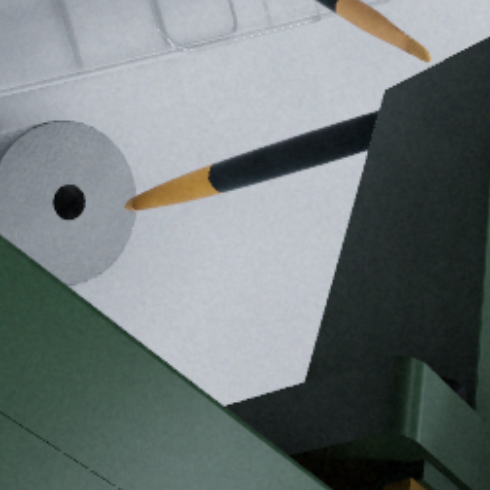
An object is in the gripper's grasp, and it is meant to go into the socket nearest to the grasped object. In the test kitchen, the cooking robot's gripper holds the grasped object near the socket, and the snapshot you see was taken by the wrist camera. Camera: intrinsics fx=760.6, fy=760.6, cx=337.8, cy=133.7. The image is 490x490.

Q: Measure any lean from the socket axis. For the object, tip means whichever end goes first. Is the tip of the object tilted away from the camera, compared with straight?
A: Yes

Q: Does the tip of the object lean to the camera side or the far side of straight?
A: It leans to the far side, by 3°.

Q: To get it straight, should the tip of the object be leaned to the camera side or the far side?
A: Lean it 3° to the camera side.

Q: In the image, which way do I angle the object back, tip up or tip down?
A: Tip up

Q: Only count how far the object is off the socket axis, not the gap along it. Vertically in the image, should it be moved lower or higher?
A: Higher

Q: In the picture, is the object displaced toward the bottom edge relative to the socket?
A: Yes

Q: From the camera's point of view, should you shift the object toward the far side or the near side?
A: The near side

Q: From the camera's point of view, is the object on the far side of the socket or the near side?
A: The far side
